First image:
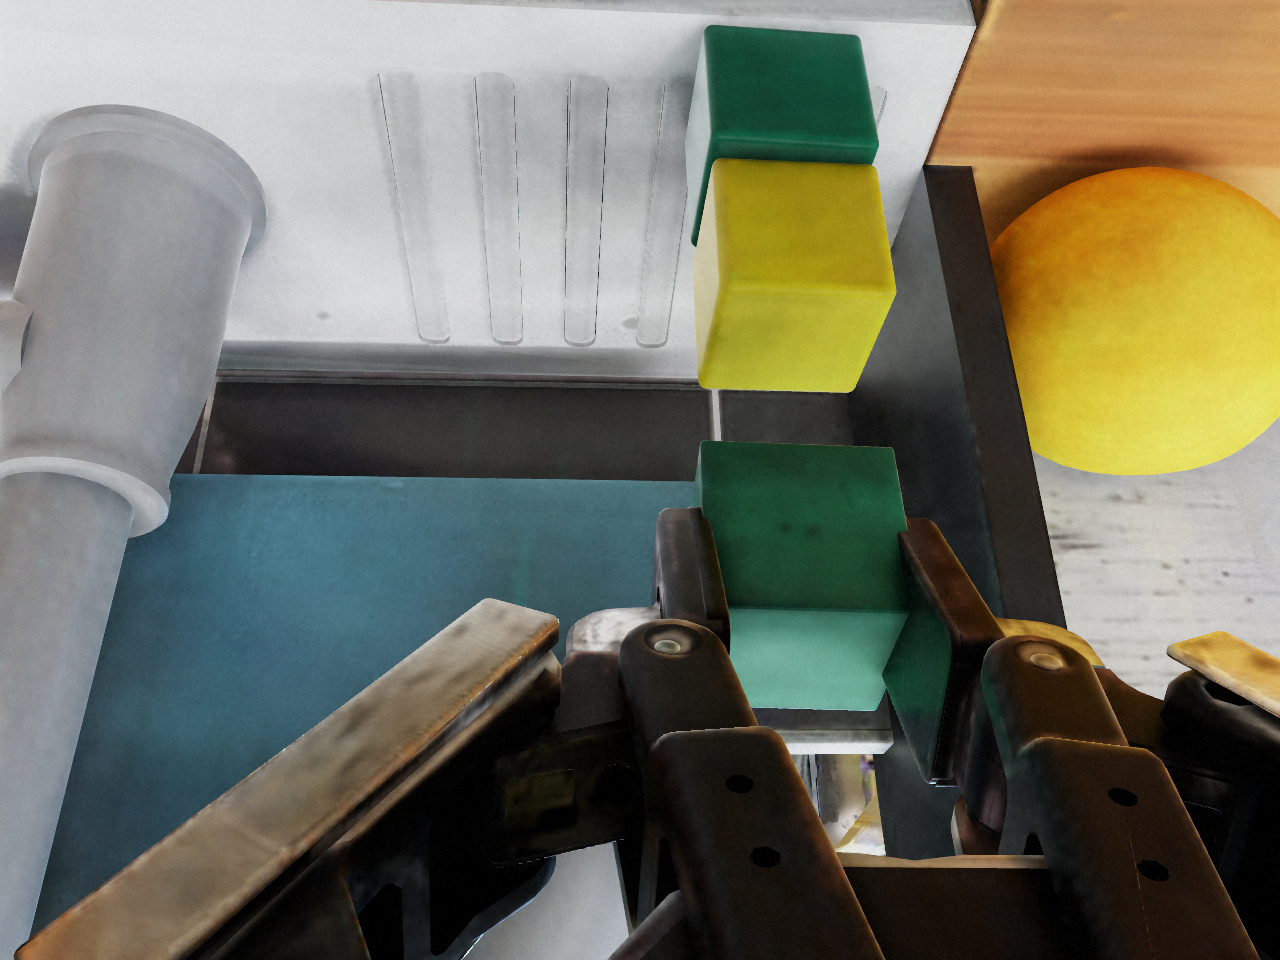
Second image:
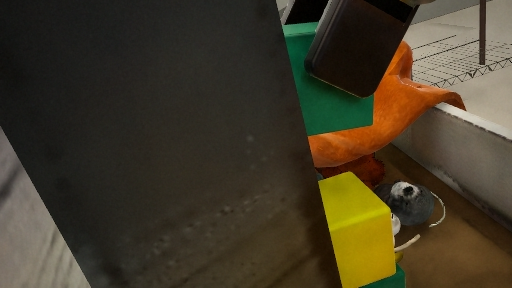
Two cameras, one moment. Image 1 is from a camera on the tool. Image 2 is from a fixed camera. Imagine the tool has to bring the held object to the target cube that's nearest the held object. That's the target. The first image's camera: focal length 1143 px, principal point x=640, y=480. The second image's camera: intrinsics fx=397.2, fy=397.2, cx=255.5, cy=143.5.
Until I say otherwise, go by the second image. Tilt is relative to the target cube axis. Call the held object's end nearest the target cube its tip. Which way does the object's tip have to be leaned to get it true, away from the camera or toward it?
Away

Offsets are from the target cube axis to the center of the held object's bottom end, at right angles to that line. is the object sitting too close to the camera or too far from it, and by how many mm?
too far from the camera, 3 mm

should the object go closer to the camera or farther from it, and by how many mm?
closer to the camera, 3 mm

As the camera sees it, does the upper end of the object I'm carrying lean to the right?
Yes

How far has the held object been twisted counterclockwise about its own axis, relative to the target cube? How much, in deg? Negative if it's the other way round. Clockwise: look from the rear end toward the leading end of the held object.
2

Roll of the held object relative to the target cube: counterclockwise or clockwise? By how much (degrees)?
2 degrees counterclockwise
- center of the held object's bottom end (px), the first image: x=783, y=501
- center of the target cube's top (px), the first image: x=792, y=347
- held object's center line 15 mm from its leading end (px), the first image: x=790, y=579
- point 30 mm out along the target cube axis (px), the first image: x=808, y=501
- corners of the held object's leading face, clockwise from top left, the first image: x=700, y=438, x=894, y=445, x=855, y=556, x=684, y=550
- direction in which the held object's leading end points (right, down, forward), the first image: [0.01, -0.78, 0.62]
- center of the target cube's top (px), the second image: x=330, y=198
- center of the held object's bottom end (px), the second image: x=309, y=119
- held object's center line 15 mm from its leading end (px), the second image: x=308, y=74
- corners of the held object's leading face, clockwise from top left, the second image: x=255, y=114, x=331, y=103, x=373, y=126, x=281, y=141
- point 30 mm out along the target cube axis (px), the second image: x=317, y=121
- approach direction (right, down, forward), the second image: [0.22, 0.88, 0.42]
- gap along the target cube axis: 29 mm
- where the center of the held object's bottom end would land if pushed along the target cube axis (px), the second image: x=323, y=194
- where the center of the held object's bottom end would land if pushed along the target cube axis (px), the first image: x=768, y=350
